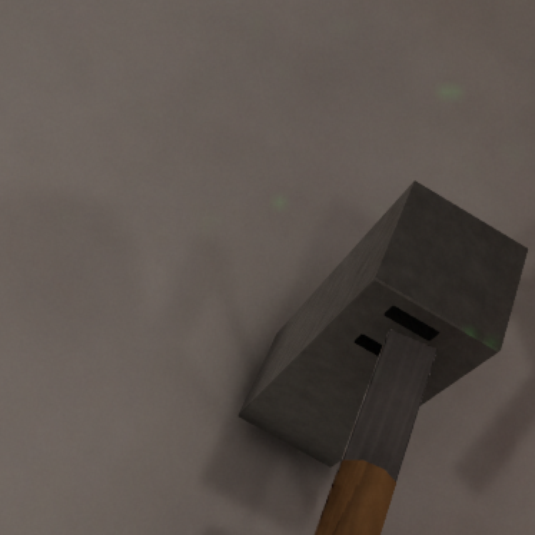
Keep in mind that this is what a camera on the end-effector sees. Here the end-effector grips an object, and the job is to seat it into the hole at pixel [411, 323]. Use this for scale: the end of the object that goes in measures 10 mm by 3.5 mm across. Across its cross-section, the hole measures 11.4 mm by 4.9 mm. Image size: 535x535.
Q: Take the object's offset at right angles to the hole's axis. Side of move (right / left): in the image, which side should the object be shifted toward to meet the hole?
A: Left

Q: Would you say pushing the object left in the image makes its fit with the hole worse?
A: No

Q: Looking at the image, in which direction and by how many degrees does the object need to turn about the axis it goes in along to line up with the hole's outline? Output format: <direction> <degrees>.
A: clockwise 12

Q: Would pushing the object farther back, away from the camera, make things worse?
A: No

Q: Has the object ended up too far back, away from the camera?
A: No
